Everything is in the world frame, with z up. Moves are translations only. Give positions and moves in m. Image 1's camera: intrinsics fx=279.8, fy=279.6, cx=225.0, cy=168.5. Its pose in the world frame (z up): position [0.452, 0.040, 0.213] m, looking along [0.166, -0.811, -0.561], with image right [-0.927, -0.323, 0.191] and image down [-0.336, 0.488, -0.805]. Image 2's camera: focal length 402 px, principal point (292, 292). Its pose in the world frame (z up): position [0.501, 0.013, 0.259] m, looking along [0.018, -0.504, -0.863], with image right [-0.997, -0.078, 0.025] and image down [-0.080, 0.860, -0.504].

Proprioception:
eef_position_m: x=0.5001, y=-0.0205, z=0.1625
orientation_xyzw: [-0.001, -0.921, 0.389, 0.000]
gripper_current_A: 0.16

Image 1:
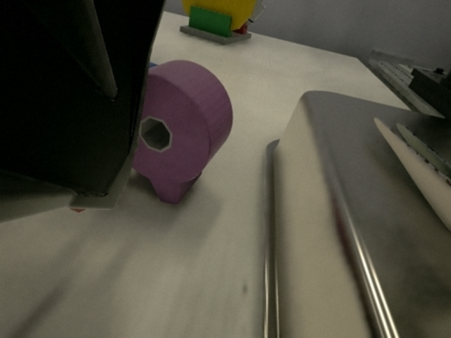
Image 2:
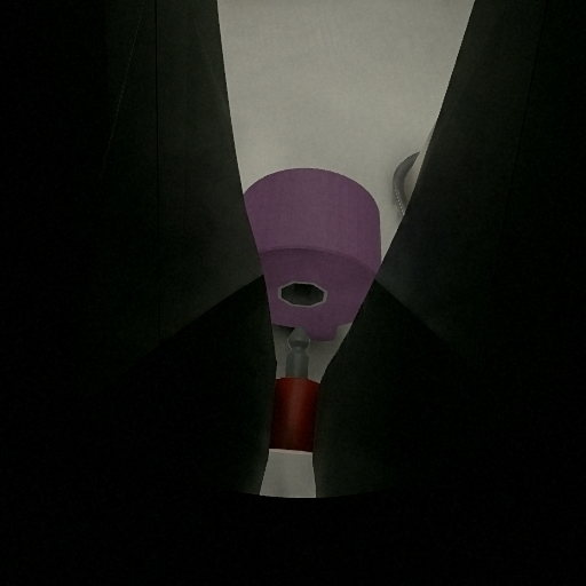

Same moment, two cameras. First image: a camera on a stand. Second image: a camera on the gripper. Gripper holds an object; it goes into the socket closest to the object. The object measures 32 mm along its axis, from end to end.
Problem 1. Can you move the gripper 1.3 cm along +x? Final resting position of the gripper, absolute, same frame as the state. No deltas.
x=0.5131, y=-0.0205, z=0.1625

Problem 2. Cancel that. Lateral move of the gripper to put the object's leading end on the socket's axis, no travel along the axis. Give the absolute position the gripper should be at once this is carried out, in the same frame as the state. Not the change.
x=0.5001, y=-0.0205, z=0.1582
